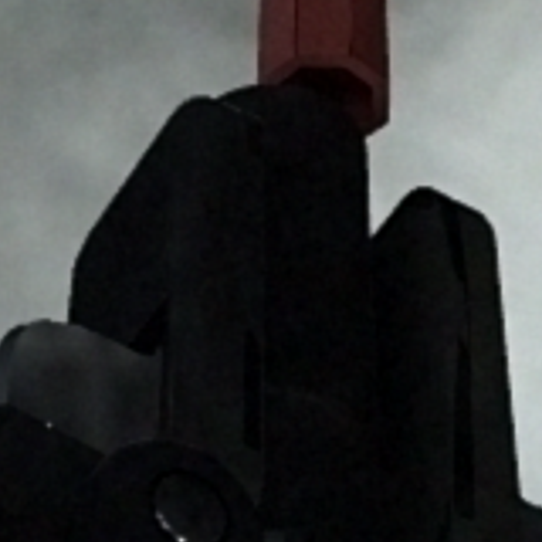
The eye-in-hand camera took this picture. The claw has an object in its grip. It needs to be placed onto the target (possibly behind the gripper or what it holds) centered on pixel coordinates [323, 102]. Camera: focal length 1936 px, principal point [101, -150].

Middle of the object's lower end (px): [274, 152]
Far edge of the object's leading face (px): [274, 220]
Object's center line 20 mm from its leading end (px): [270, 318]
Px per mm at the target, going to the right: 11.1
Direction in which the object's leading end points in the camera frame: [0.09, -0.55, 0.83]
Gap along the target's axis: 3.4 mm
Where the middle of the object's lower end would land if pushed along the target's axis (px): [274, 125]
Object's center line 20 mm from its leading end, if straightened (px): [270, 330]
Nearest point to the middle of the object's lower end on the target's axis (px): [323, 129]
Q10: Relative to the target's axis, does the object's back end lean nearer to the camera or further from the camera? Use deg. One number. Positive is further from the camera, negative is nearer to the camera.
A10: -4
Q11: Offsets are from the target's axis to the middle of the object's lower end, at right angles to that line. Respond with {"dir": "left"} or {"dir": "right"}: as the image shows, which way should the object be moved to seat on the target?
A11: {"dir": "right"}
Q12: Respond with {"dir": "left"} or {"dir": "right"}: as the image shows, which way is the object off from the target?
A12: {"dir": "left"}
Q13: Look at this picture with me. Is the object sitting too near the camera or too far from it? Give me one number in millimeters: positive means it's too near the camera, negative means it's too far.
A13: -3.1 mm
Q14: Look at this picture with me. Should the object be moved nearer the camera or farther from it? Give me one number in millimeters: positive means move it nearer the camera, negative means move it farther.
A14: +3.1 mm
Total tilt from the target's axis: 4 deg
